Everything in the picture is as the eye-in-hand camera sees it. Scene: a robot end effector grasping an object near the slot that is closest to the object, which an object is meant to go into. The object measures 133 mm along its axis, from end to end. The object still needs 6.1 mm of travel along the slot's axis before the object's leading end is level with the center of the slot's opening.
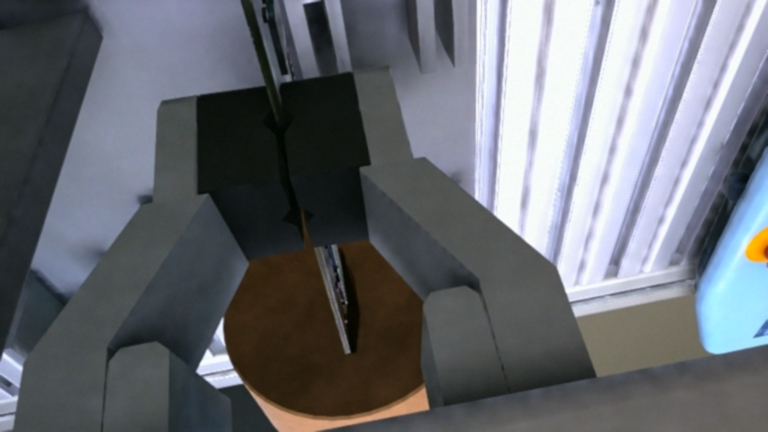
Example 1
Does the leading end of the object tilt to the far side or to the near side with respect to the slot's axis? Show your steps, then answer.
Leading end at [340, 297]
50 mm back along its center line: [302, 159]
If it were straight, that would be at [291, 145]
The difference has a component of 15.3 px to the near side
At about 3.73 px/mm, that's 15.3 / 3.73 = 4.1 mm
Its back end leans asin(4.1 / 50) = 5° that way, so its leading end points to the far side
So: Far side
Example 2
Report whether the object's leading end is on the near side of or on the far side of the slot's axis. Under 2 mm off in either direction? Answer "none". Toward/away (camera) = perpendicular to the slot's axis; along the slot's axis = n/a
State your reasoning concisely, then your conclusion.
Leading end at [340, 297], slot at [344, 296]
Gap along the axis ≈ 6.1 mm
Pushed straight in, it lands at [344, 311]
Its miss has a component of 13.7 px to the near side
Scale that way ≈ 3.29 px/mm
Offset = 13.7 / 3.29 = 4.2 mm
So: Near side
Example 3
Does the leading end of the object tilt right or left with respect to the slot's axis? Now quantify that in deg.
Left, 1 deg
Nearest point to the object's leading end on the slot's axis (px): [340, 283]
